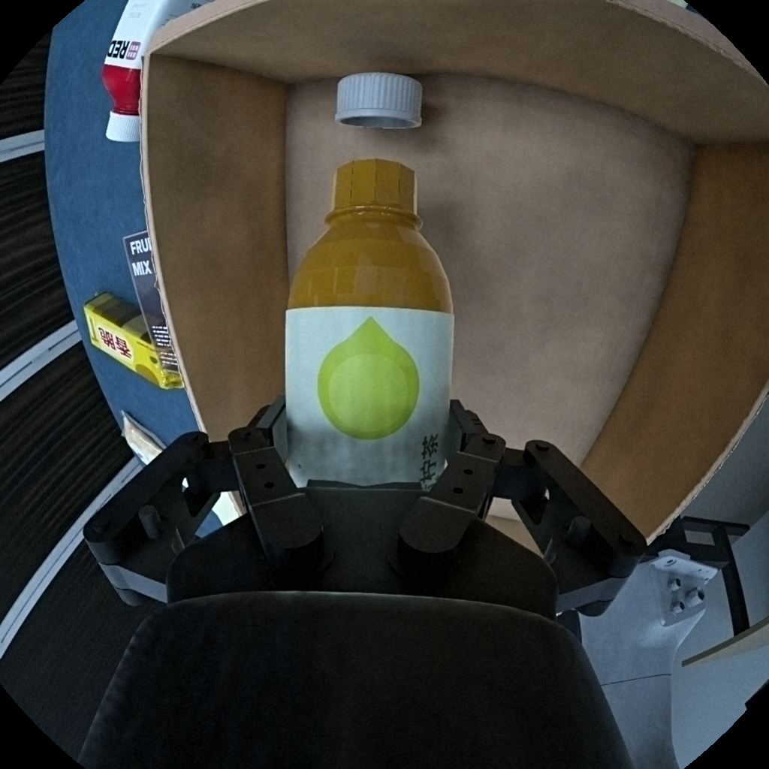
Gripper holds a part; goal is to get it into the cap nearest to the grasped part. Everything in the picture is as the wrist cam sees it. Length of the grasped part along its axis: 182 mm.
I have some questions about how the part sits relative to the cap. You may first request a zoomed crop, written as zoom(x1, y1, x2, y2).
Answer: zoom(120, 10, 580, 470)
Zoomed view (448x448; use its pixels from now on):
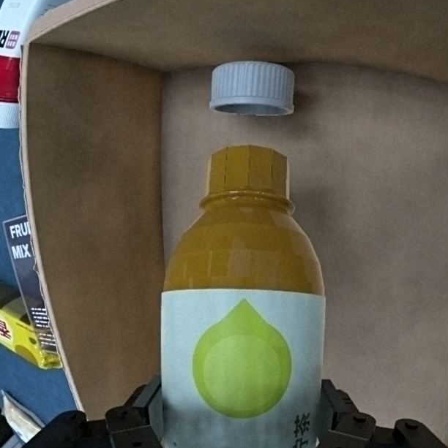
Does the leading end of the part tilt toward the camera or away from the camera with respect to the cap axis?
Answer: away
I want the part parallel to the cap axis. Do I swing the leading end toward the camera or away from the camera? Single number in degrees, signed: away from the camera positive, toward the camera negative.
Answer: -27
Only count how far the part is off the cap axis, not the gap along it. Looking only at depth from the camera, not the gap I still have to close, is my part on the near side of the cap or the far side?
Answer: It's on the near side.
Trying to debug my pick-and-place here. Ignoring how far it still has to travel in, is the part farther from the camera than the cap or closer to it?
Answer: Closer
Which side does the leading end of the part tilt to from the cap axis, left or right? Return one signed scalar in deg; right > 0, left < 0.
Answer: 0
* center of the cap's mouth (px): (251, 109)
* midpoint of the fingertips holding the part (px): (241, 396)
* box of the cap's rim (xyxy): [213, 103, 288, 114]
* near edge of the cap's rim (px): (251, 104)
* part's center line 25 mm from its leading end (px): (246, 215)
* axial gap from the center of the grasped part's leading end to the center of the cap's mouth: 0.0290 m
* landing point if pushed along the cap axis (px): (252, 101)
